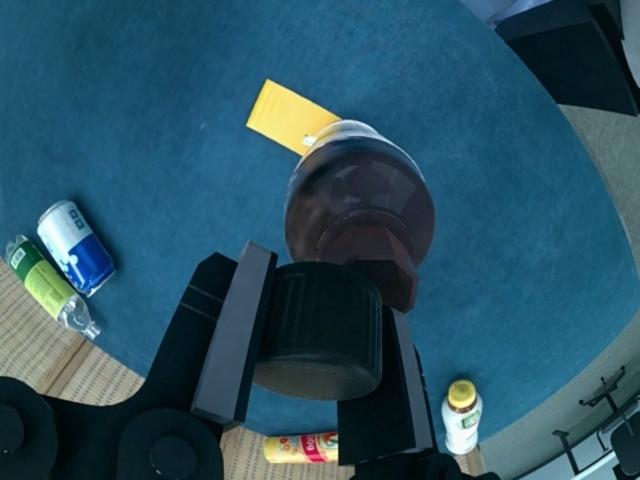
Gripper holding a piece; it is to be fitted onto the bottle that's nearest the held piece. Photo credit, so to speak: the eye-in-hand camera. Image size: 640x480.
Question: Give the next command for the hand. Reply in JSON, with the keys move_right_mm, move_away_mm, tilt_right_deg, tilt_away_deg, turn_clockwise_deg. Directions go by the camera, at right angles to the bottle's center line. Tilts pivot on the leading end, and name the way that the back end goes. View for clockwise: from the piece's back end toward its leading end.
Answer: {"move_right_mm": 13.1, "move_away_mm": 1.7, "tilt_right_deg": 4, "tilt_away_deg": -18, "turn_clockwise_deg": 0}

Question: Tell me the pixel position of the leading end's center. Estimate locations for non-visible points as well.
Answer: (318, 304)

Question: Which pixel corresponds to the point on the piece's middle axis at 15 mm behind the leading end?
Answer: (310, 363)

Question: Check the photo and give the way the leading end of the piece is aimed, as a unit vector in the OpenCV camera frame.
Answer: [0.10, -0.70, 0.71]

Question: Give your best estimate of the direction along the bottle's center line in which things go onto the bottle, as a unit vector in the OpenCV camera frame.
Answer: [0.06, -0.44, 0.89]

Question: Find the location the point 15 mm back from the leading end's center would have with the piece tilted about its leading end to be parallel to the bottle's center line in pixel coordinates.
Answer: (313, 351)

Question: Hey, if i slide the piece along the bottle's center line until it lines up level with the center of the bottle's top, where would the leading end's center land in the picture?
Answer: (319, 291)

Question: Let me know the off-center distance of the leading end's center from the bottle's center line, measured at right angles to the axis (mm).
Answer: 13.2 mm
